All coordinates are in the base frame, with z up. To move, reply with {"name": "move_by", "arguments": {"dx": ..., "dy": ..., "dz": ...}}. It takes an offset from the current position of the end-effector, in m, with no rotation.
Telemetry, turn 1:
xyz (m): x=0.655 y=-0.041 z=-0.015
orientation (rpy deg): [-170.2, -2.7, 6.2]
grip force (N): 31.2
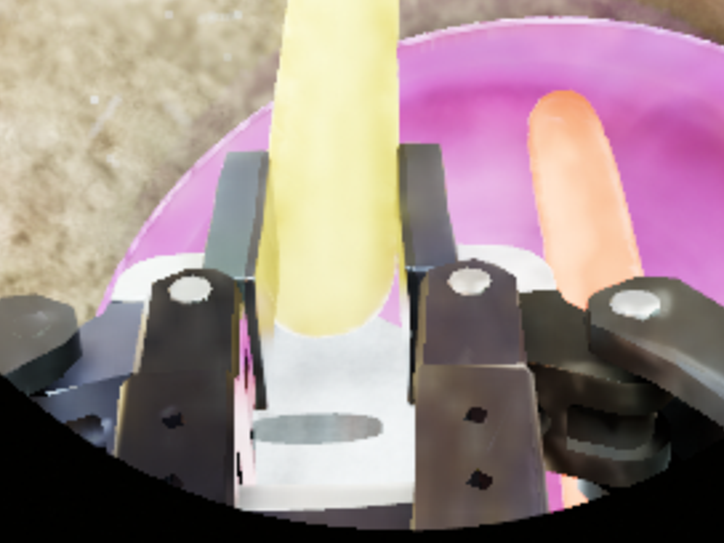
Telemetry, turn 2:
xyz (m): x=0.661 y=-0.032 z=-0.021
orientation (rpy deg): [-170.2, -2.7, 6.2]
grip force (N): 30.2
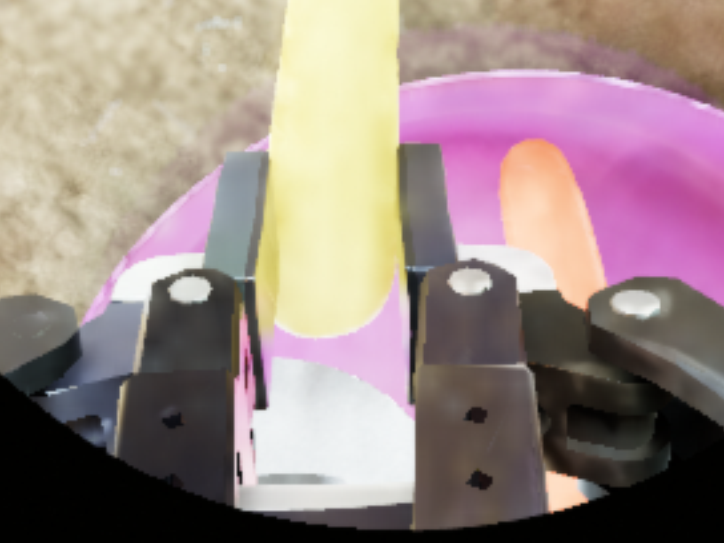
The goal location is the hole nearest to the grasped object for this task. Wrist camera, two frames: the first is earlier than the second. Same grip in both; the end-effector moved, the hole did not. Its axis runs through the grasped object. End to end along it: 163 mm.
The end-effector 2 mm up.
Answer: {"name": "move_by", "arguments": {"dx": 0.000, "dy": 0.000, "dz": 0.002}}
